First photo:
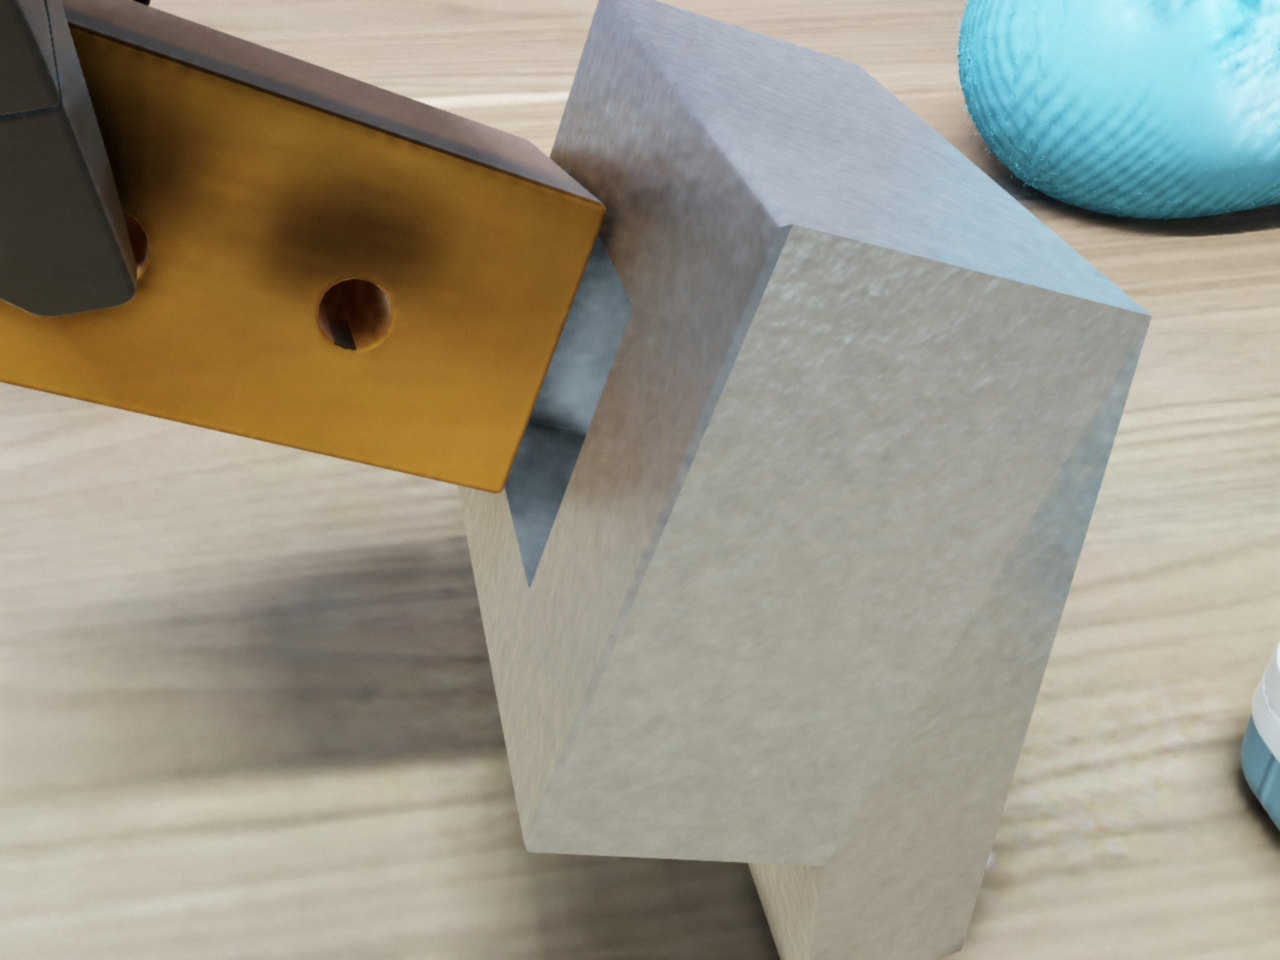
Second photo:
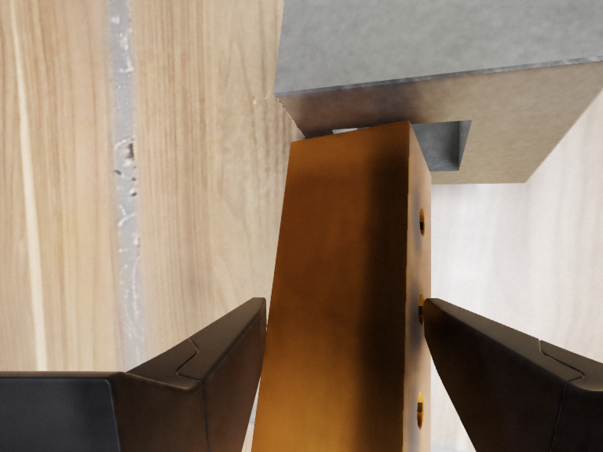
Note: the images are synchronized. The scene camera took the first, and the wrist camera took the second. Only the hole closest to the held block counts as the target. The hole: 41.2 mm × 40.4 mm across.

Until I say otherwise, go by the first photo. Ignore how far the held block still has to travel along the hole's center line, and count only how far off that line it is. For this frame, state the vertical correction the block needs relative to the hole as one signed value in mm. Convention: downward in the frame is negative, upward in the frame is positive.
-7.5 mm
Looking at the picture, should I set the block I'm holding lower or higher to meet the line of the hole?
lower
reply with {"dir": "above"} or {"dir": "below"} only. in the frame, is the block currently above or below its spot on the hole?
{"dir": "above"}
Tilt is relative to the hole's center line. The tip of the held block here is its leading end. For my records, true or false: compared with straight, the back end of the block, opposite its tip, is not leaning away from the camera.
True
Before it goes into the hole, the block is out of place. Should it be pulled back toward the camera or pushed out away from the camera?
Pulled back
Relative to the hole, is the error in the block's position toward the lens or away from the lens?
Away from the lens
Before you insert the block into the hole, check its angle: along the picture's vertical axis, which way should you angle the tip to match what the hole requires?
Up
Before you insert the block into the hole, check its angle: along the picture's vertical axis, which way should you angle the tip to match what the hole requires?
Up
